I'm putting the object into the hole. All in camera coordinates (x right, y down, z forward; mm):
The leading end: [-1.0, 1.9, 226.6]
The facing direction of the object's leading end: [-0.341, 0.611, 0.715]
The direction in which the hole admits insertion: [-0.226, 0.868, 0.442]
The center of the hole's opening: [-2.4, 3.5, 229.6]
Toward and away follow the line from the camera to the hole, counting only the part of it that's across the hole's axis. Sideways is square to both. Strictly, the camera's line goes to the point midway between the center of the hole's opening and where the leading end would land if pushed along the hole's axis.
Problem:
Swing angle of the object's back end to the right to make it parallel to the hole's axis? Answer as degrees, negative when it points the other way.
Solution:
-10
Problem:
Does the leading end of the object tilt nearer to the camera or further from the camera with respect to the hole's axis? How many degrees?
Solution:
further, 20°
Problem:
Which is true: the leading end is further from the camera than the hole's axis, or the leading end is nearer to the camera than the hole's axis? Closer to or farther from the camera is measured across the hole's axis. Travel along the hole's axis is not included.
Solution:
nearer
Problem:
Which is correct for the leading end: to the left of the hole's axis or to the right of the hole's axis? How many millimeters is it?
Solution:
right, 0.9 mm
